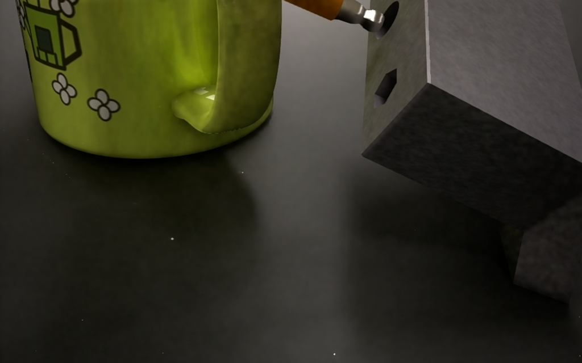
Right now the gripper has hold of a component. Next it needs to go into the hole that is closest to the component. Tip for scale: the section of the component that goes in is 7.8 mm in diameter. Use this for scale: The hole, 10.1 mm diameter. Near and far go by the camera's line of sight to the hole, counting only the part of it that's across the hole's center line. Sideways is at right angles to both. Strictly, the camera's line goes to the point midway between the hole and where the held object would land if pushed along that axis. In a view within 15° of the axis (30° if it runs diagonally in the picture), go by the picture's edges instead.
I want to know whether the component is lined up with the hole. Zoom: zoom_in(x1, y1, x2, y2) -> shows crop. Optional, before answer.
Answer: zoom_in(310, 0, 440, 130)
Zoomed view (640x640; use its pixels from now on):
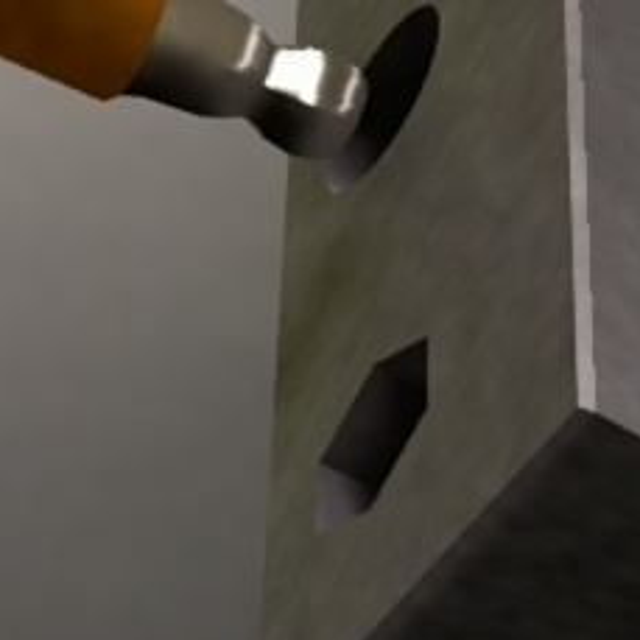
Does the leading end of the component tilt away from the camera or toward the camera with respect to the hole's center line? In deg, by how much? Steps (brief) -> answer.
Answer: If it were straight, the component would be seen about 73° from end-on
It's seen about 76° from end-on
Its tail end leans 76 - 73 = 3° away from the camera, so its leading end points toward the camera
So: 3° toward
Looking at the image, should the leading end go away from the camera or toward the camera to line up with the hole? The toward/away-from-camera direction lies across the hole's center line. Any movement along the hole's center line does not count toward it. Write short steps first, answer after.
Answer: Leading end at (350, 119), hole at (381, 98)
Gap along the axis ≈ 2.5 mm
Pushed straight in, it lands at (392, 142)
Its miss has a component of 31.1 px toward the camera
Scale that way ≈ 6.27 px/mm
Offset = 31.1 / 6.27 = 5.0 mm
So: away
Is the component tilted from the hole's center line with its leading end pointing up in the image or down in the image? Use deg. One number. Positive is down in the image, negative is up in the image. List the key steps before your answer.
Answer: Leading end at (350, 119)
10 mm back along its center line: (162, 38)
If it were straight, that would be at (172, 23)
The difference has a component of 17.8 px down in the image
At about 21.81 px/mm, that's 17.8 / 21.81 = 0.8 mm
Its tail end leans asin(0.8 / 10) = 5° that way, so its leading end points up in the image
So: -5
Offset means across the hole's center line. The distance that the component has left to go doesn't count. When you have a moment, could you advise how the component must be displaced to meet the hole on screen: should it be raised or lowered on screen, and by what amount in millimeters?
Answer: Raised, 1.6 mm
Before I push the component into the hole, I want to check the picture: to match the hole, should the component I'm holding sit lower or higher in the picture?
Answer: higher
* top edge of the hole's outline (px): (432, 5)
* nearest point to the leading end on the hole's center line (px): (339, 75)
